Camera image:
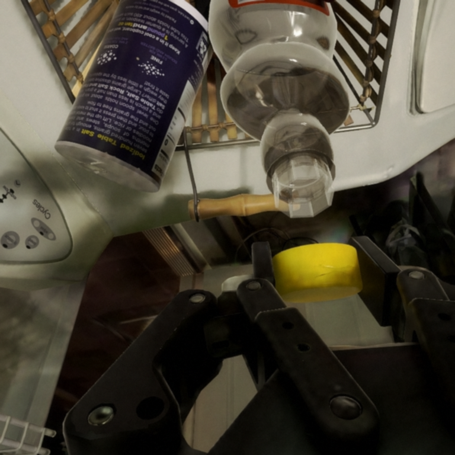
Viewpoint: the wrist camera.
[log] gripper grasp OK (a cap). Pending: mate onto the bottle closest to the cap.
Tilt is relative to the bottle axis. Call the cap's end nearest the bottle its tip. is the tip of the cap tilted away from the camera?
no
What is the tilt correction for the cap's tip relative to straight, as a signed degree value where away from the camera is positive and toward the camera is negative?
+20°
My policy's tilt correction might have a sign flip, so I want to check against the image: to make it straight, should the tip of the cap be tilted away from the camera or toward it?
The tip should be tilted away from the camera.
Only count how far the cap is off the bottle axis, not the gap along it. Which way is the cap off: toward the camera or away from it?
Toward the camera, 2.4 mm.
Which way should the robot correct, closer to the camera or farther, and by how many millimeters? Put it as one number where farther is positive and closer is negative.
+2.4 mm
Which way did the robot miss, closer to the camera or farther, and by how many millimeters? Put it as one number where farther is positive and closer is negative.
-2.4 mm
